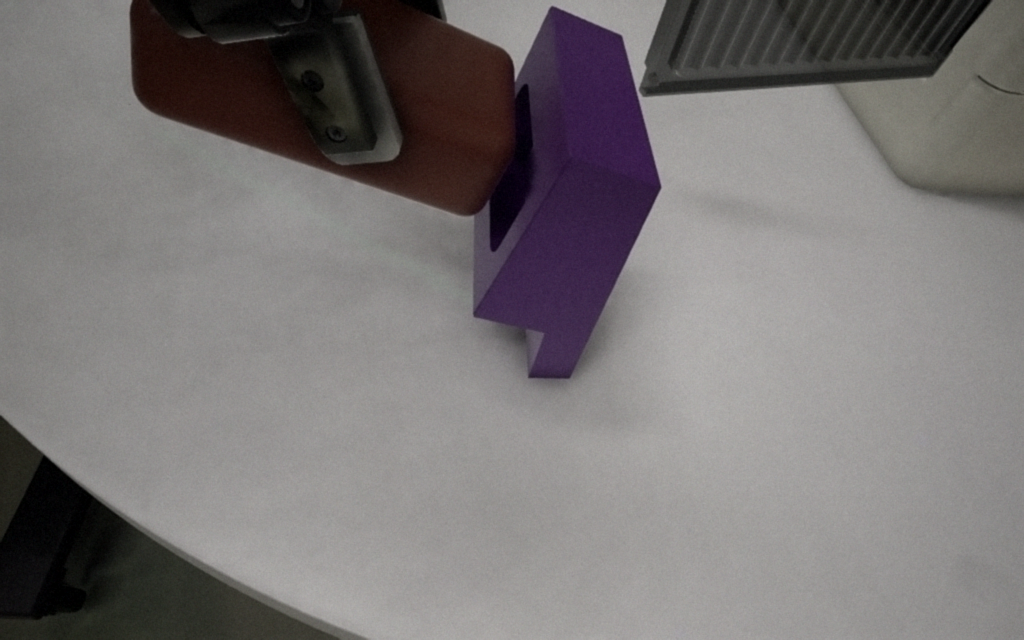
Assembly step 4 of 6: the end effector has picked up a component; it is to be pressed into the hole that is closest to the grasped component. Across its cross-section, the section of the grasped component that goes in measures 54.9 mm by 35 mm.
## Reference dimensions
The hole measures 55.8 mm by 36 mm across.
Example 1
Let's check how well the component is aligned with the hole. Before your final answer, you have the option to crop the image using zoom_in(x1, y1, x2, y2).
zoom_in(140, 0, 560, 420)
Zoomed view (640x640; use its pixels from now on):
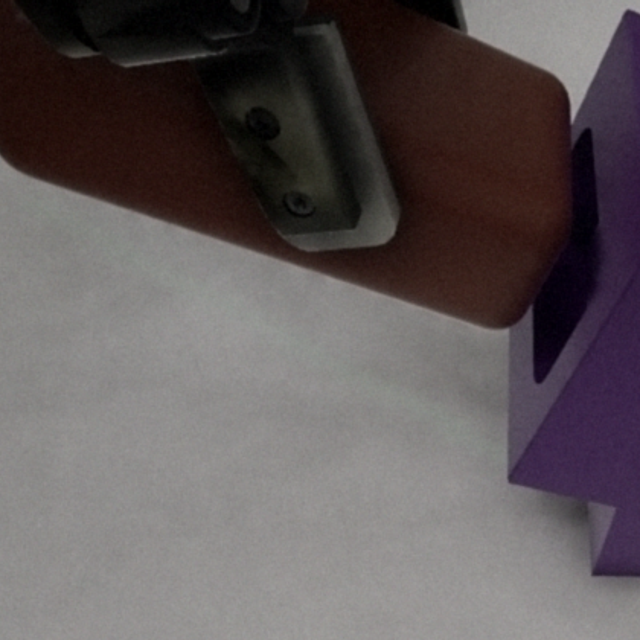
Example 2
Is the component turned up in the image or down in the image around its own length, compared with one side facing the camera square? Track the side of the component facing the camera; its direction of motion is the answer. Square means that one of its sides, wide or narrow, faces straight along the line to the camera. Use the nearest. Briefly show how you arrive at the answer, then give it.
Across its leading end, its midline runs from (523, 259) to (577, 157)
Square to the camera, that would run from (526, 274) to (572, 145)
So it's rolled about 34° down in the image
Final answer: Down
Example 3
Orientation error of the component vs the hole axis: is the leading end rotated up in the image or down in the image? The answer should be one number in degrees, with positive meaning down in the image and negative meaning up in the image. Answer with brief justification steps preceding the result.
Leading end at (548, 211)
50 mm back along its center line: (314, 119)
If it were straight, that would be at (311, 131)
The difference has a component of 12.1 px up in the image
At about 5.37 px/mm, that's 12.1 / 5.37 = 2.3 mm
Its rear end leans asin(2.3 / 50) = 3° that way, so its leading end points down in the image
Final answer: +3
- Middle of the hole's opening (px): (562, 253)
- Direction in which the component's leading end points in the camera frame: [0.91, 0.25, 0.34]
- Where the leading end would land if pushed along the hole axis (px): (577, 220)
